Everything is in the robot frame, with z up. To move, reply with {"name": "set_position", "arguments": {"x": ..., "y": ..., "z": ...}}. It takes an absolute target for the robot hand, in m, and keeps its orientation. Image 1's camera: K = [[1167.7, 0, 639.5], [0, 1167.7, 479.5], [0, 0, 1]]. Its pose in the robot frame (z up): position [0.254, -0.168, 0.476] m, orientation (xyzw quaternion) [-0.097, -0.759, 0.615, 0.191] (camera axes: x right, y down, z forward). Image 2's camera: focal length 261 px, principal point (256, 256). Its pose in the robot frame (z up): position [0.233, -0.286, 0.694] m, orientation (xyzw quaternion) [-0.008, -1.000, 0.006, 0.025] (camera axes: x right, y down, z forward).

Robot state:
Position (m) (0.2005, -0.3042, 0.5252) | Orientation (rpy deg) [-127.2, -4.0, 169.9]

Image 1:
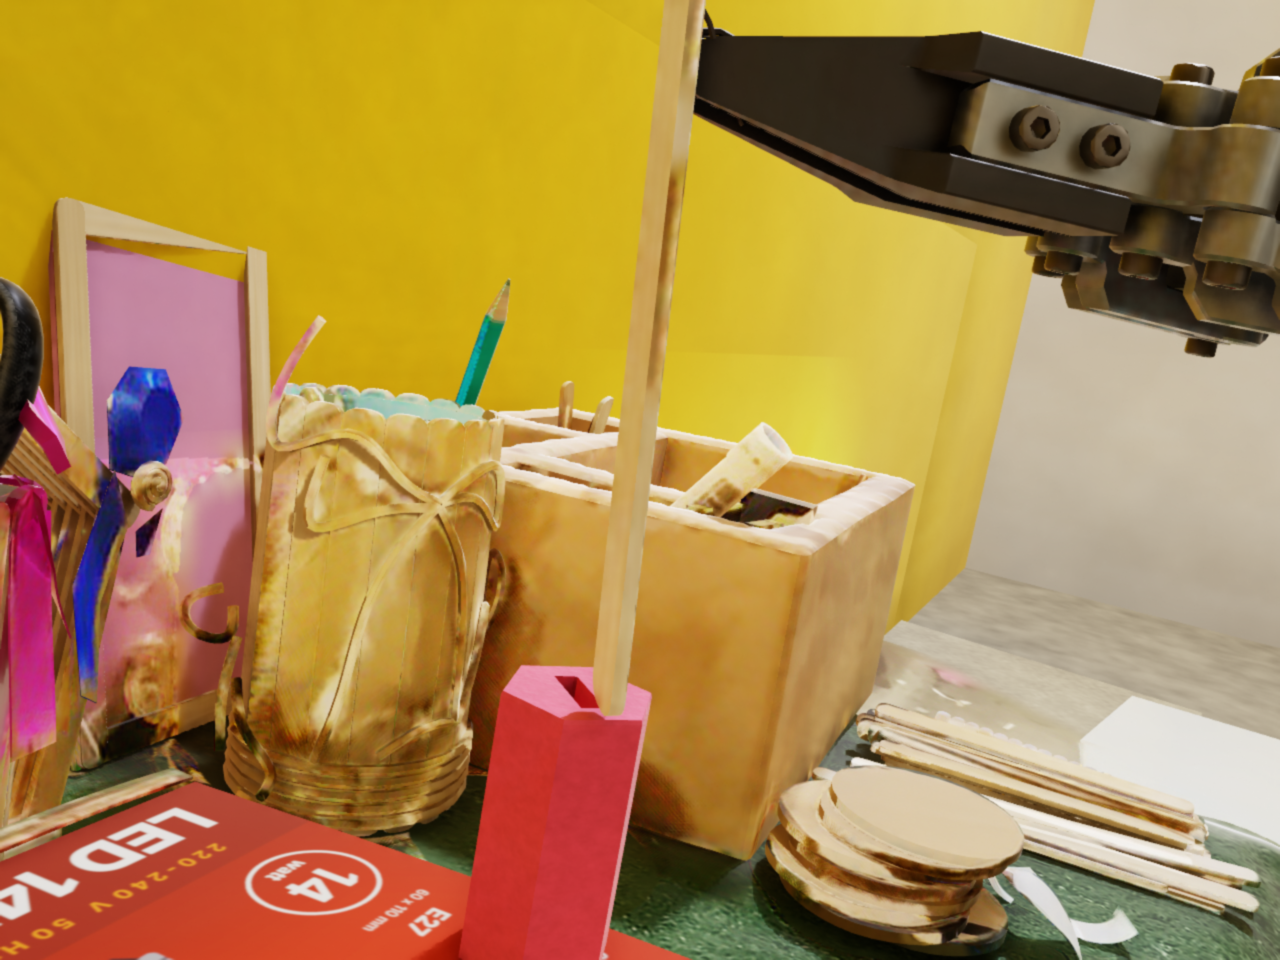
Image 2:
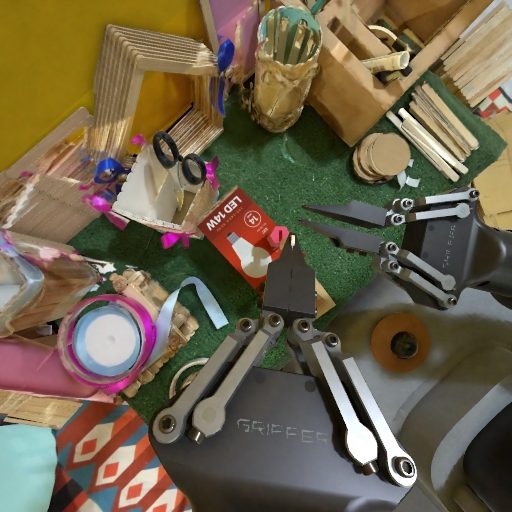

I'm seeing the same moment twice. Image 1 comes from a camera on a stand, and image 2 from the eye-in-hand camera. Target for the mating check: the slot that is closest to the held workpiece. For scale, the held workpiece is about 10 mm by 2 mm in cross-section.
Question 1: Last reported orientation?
[-127.2, -4.0, 169.9]
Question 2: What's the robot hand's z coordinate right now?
0.5252
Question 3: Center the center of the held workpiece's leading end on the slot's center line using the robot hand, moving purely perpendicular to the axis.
{"name": "set_position", "arguments": {"x": 0.2005, "y": -0.3141, "z": 0.5252}}
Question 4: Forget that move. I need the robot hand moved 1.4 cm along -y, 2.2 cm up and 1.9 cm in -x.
{"name": "set_position", "arguments": {"x": 0.1815, "y": -0.3182, "z": 0.5472}}
